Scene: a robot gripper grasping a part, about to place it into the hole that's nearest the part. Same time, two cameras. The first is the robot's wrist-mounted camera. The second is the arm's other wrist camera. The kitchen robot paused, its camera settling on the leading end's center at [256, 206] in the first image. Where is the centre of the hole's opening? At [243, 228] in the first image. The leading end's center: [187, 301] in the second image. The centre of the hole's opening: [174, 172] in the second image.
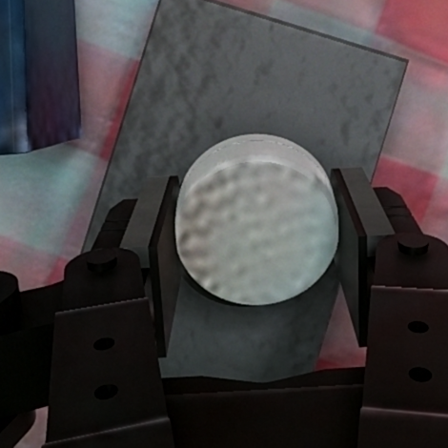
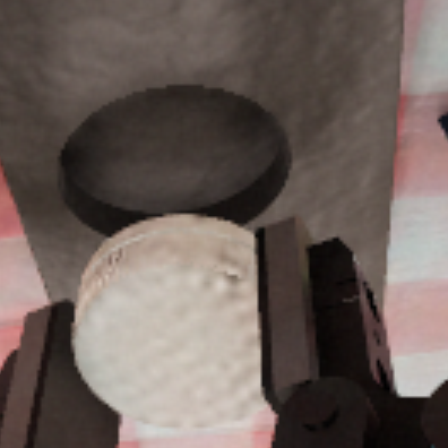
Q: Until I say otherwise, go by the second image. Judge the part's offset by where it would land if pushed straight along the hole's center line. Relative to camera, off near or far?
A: Far
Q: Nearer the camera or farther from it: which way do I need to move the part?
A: Nearer the camera.
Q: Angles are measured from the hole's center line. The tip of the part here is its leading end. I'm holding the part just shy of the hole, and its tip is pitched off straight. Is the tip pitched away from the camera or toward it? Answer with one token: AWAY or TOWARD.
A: AWAY
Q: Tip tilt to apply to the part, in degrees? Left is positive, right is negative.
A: +7°
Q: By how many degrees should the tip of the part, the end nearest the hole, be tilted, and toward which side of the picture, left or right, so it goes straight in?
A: 7° to the left
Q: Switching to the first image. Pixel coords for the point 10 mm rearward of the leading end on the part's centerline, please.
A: [257, 227]
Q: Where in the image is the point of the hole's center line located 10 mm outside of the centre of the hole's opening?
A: [241, 237]
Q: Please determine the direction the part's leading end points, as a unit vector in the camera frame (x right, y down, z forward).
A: [-0.04, -0.27, 0.96]
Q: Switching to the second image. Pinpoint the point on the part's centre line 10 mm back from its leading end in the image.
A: [185, 342]
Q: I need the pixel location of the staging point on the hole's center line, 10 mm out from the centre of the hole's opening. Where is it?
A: [180, 217]
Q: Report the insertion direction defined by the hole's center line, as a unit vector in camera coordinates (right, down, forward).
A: [-0.12, -0.82, 0.57]
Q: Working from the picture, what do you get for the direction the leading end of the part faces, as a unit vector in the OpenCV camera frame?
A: [0.01, -0.66, 0.76]
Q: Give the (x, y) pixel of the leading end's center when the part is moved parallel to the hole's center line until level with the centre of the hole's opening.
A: [176, 209]
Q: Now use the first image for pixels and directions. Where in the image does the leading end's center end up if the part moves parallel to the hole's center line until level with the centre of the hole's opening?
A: [257, 193]
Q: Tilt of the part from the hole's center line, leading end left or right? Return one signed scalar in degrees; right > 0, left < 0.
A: -2
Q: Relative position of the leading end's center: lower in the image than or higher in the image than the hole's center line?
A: Higher
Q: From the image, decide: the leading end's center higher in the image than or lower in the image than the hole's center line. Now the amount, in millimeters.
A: 9 mm higher
